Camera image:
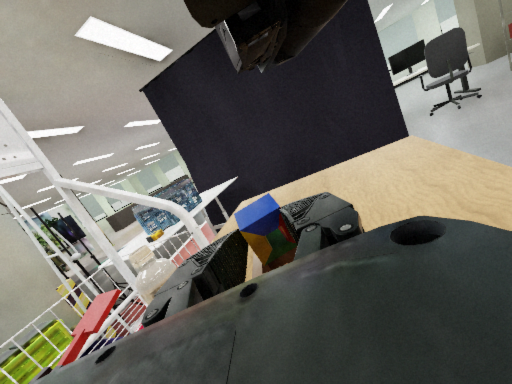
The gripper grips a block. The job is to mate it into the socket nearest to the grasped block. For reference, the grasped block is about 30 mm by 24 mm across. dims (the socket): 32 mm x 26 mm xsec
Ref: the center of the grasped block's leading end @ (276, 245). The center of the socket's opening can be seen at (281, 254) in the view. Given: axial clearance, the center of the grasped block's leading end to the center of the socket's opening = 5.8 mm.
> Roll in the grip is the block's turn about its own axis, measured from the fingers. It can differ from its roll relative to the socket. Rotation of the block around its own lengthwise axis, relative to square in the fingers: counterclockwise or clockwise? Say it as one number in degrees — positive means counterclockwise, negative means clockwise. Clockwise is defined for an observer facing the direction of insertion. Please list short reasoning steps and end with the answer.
Across its bottom, its midline runs from (259, 255) to (293, 235)
Square in the fingers, that would run from (259, 253) to (294, 237)
So it's rolled about 9° counterclockwise
Answer: 9
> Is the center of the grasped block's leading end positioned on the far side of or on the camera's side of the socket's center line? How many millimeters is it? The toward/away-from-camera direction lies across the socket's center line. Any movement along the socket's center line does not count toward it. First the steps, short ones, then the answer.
Bottom at (276, 245), socket at (281, 254)
Gap along the axis ≈ 5.8 mm
Pushed straight in, it lands at (279, 251)
Its miss has a component of 3.3 px away from the camera
Scale that way ≈ 0.71 px/mm
Offset = 3.3 / 0.71 = 4.6 mm
Answer: far side, 4.6 mm
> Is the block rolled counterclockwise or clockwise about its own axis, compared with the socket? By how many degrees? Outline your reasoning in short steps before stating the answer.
Across its bottom, its midline runs from (259, 255) to (293, 235)
Matched to the socket, that would run from (258, 253) to (294, 237)
So it's rolled about 11° counterclockwise
Answer: counterclockwise, 11°
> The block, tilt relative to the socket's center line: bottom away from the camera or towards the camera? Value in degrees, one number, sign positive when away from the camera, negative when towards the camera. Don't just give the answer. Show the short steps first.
If it were straight, the block would be seen about 62° from end-on
It's seen about 49° from end-on
Its top leans 62 - 49 = 13° towards the camera, so its bottom points away from the camera
Answer: 13
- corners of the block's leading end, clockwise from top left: (255, 246), (287, 227), (300, 244), (264, 266)
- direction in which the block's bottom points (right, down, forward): [0.45, 0.78, 0.44]
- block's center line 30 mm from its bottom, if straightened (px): (258, 212)
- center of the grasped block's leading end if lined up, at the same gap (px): (278, 248)
